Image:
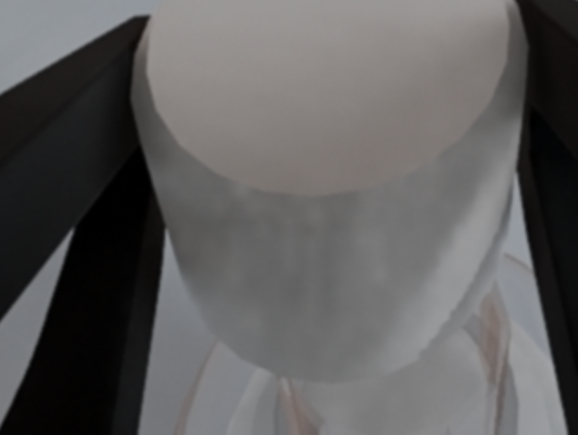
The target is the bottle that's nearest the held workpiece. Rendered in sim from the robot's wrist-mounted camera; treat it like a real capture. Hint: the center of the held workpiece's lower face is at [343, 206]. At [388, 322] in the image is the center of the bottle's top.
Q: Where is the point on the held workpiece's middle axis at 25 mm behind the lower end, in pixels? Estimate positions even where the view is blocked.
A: [330, 60]

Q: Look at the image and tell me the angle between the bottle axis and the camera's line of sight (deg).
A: 26°

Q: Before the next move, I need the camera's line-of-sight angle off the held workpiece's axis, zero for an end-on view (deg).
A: 31°

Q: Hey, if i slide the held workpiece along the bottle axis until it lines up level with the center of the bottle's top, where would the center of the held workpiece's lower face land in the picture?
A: [360, 350]

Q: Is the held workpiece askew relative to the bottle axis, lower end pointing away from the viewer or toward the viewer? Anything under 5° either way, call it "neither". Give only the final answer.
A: neither

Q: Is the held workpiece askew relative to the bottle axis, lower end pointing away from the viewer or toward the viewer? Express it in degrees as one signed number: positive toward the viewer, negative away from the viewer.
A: -1

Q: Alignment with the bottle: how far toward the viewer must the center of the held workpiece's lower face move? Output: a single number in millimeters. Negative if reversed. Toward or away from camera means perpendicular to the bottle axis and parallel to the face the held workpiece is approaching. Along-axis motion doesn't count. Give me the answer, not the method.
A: -3

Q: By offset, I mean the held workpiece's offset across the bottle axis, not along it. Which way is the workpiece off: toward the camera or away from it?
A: Toward the camera, 3 mm.

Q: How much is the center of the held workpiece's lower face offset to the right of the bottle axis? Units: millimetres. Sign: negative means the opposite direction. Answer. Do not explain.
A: -4

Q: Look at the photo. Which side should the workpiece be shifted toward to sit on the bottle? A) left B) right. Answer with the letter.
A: B
